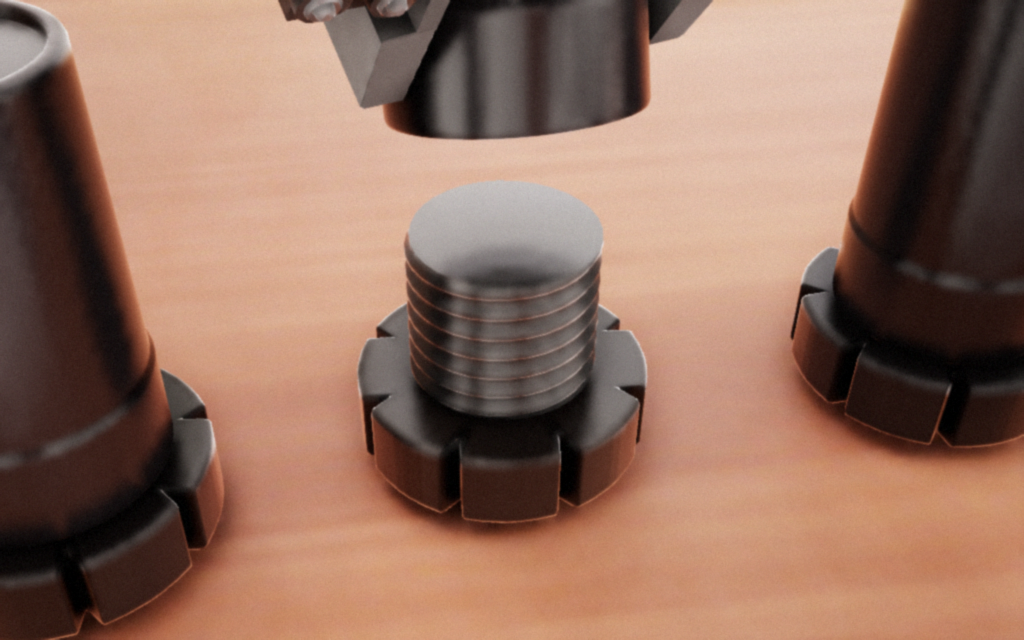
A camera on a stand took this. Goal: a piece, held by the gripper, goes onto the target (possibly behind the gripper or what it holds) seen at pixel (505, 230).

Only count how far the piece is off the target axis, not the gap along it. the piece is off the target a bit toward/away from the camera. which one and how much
toward, 2.3 mm

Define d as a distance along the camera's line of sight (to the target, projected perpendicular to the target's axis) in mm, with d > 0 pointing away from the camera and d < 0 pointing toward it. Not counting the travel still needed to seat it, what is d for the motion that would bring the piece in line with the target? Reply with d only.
2.3

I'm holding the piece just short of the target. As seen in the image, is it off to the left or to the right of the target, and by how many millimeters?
To the right, 1.8 mm

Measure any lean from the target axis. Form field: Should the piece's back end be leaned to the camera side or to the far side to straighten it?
The back end should be leaned 15.5° to the camera side.

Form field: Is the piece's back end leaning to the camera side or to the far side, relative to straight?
The back end leans 15.5° to the far side.

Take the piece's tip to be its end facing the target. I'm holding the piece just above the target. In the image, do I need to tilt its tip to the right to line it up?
No

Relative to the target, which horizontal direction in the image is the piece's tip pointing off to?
Right
